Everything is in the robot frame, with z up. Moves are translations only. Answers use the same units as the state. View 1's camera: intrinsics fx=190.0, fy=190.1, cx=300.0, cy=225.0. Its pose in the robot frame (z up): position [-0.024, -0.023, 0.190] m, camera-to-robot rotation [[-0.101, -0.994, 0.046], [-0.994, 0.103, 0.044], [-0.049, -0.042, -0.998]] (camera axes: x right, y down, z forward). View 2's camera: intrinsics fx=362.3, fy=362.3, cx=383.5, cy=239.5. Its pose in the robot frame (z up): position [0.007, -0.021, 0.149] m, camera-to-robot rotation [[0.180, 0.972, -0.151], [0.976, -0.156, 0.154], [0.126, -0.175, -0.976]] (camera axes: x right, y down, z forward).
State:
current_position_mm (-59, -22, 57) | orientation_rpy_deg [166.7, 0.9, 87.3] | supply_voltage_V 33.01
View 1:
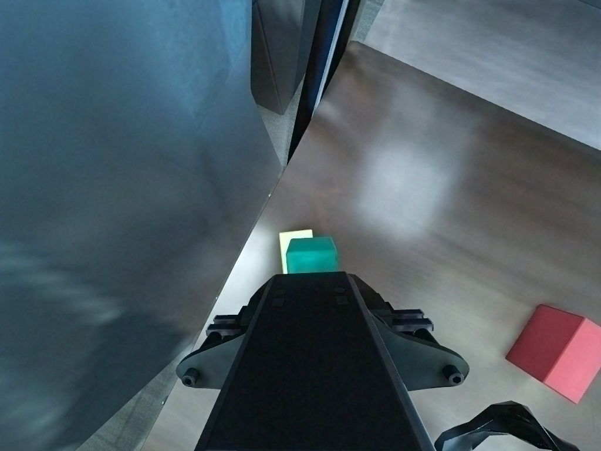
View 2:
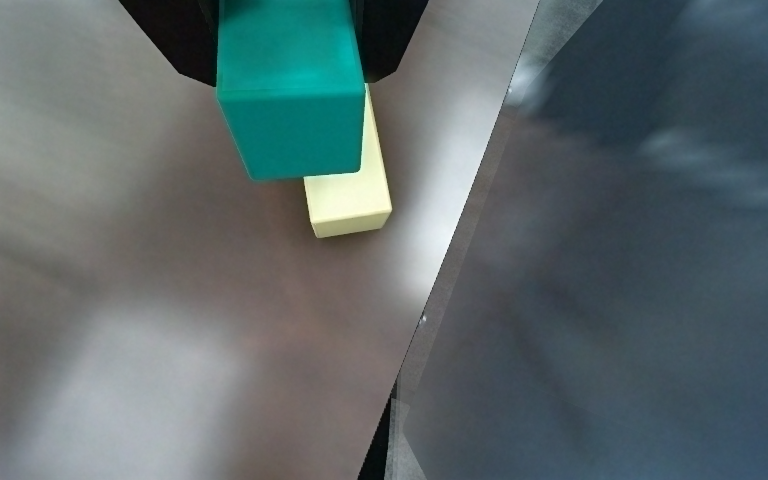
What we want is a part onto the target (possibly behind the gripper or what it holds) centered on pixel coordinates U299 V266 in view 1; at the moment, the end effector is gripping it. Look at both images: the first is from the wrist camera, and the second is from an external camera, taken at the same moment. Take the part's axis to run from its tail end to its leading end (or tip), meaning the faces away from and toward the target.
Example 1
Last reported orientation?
[166.7, 0.9, 87.3]
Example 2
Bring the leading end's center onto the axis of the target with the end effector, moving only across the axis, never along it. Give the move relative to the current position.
(5, 11, 0)
